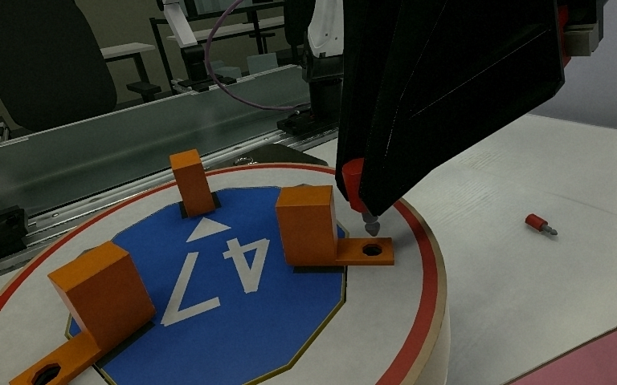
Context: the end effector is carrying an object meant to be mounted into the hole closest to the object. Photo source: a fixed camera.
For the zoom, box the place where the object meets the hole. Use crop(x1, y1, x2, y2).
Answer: crop(320, 190, 420, 290)
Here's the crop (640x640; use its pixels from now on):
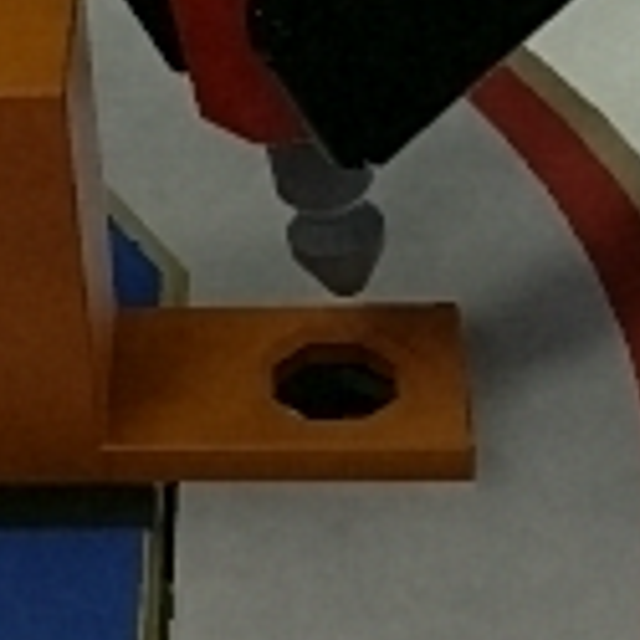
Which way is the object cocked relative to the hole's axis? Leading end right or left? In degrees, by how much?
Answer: 8° right
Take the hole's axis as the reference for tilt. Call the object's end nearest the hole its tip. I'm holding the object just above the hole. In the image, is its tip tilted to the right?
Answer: Yes
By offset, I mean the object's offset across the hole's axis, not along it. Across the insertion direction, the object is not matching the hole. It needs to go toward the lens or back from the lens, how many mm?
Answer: Toward the lens, 3 mm.
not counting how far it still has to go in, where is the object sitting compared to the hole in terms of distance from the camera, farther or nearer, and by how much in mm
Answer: farther, 3 mm
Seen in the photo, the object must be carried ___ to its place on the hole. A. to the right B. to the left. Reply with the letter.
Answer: B
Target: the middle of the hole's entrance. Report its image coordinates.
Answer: (334, 370)
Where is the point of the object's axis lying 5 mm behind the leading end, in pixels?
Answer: (334, 223)
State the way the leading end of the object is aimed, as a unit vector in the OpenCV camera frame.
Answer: [0.26, 0.84, 0.47]
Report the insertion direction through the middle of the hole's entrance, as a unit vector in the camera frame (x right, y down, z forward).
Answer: [0.12, 0.86, 0.49]
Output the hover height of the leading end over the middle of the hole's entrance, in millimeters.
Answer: 4
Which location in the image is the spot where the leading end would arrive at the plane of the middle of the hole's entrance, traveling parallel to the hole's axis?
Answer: (350, 344)
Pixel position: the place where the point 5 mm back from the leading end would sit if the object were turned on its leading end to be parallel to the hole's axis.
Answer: (346, 221)
